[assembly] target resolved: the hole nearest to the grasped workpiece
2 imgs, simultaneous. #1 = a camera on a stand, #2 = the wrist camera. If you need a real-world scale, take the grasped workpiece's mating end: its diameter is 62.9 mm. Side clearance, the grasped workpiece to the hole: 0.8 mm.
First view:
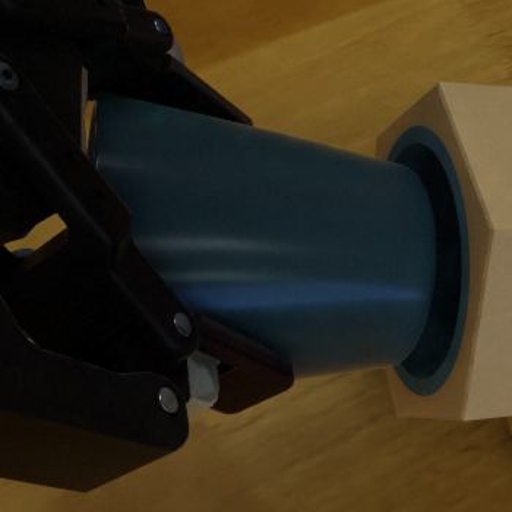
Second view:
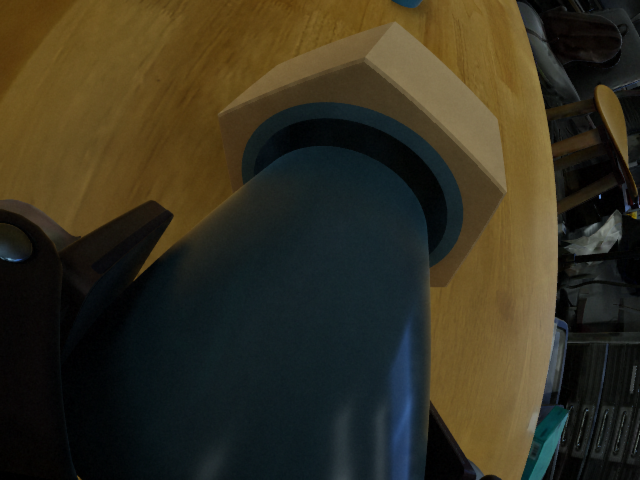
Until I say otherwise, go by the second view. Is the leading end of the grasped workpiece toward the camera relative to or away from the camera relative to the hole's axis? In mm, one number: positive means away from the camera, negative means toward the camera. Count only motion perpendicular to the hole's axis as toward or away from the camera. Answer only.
1.4

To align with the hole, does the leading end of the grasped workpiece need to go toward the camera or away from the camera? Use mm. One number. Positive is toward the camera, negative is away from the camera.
1.4

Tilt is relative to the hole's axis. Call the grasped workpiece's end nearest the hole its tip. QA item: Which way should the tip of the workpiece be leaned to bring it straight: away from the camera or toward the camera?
The tip should be leaned 6° toward the camera.
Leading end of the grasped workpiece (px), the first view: (396, 266)
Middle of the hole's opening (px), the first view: (414, 261)
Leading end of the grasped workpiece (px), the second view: (338, 222)
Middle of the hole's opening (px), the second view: (344, 208)
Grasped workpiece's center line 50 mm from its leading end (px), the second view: (272, 366)
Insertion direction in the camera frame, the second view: [0.35, -0.74, 0.58]
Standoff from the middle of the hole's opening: 4.9 mm
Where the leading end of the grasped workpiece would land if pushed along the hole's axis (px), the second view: (343, 211)
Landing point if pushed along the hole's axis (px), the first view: (413, 265)
